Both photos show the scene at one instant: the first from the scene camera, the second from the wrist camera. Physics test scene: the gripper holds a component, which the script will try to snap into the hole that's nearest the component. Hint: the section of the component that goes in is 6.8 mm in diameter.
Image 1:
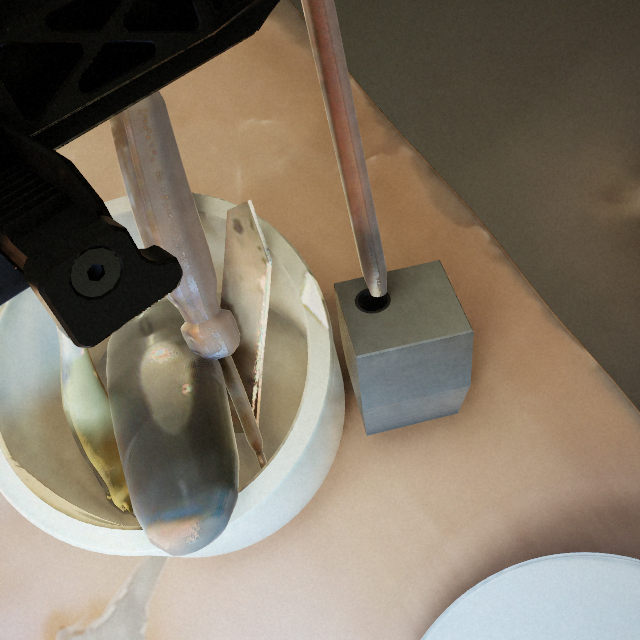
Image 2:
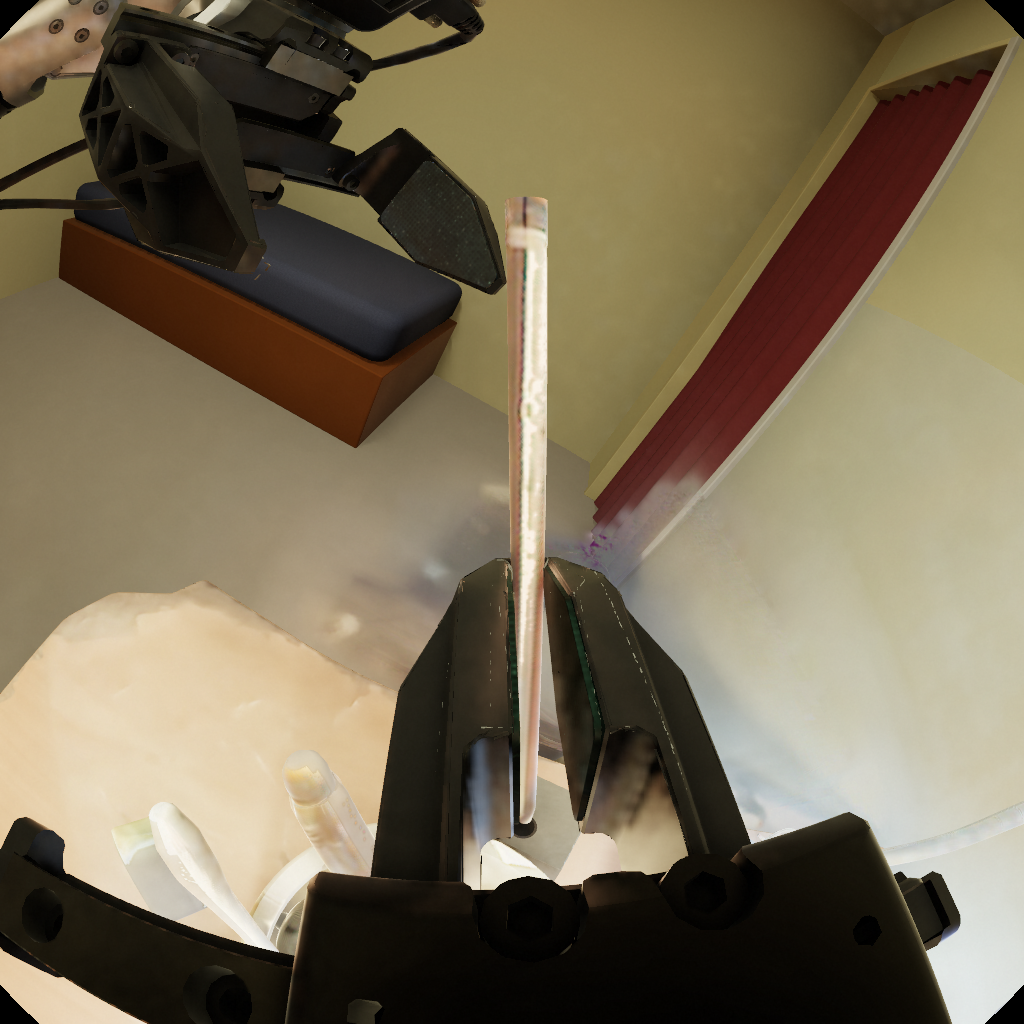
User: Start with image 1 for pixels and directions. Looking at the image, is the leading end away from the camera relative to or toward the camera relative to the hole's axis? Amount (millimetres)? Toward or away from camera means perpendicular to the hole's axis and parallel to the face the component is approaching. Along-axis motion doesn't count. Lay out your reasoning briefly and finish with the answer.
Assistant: Image 1: leading end at (378, 291), hole at (372, 300)
Image 2: leading end at (524, 818), hole at (522, 825)
Let g be the gap along the axis, d the offset away from image 1's camera, and s the offset to the right in image 1
s ≈ 1.9 mm
In image 1 it looks 2.3 mm out along the axis: 0.7 g + 0.72 d = 2.3
In image 2 it looks -0.2 mm across the axis (right is positive): -0.94 d + 0.35 s = -0.2
Solving: g = 2.3 mm, d = 0.9 mm
=> away, 0.9 mm
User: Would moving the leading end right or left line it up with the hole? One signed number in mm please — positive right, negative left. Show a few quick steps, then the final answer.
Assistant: Leading end at (378, 291), hole at (372, 300)
Gap along the axis ≈ 2.4 mm
Pushed straight in, it lands at (379, 297)
Its miss has a component of 6.7 px right
Scale that way ≈ 3.51 px/mm
Offset = 6.7 / 3.51 = 1.9 mm
=> -1.9
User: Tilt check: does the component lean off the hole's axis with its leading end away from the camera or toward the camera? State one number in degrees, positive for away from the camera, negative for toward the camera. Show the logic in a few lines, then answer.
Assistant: Leading end at (378, 291)
50 mm back along its center line: (345, 130)
If it were straight, that would be at (367, 141)
The difference has a component of 15.1 px away from the camera
At about 2.38 px/mm, that's 15.1 / 2.38 = 6.3 mm
Its rear end leans asin(6.3 / 50) = 7° that way, so its leading end points toward the camera
=> -7
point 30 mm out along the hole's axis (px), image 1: (365, 218)
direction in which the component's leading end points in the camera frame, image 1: [0.21, 0.75, 0.63]
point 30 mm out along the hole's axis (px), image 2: (539, 781)
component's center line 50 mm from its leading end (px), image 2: (526, 730)
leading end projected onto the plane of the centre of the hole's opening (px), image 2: (523, 821)
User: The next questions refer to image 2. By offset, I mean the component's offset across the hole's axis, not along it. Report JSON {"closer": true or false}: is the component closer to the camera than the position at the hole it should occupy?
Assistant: {"closer": false}
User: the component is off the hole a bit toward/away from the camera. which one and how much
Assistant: away, 2.1 mm
